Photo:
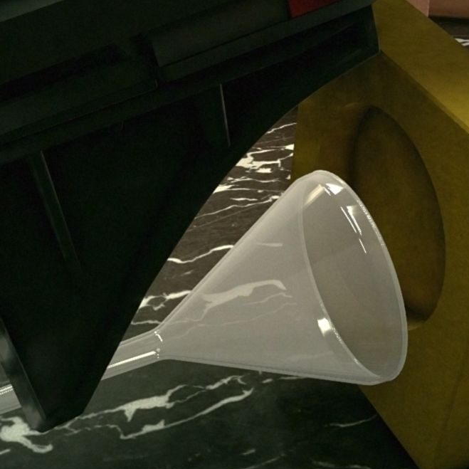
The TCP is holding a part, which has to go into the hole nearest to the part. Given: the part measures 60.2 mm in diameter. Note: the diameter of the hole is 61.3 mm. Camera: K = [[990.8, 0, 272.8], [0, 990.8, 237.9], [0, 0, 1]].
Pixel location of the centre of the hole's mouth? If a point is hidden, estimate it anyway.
(375, 217)
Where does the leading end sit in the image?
(350, 275)
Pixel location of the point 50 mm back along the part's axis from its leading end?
(179, 337)
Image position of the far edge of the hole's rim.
(325, 234)
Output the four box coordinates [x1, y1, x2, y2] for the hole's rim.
[317, 102, 445, 330]
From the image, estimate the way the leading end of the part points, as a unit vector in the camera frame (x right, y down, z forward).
[0.90, -0.30, 0.31]
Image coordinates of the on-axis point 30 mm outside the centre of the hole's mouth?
(274, 244)
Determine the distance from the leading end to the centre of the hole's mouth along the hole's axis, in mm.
5.0 mm
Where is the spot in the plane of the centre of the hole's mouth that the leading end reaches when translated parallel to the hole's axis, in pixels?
(365, 271)
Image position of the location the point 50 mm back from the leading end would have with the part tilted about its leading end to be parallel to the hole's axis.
(181, 324)
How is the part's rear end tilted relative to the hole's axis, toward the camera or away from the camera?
Away
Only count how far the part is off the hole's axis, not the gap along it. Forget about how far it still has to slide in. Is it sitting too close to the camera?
No
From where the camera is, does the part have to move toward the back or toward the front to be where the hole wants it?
front
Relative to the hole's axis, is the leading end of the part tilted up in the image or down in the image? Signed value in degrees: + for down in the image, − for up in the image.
-4
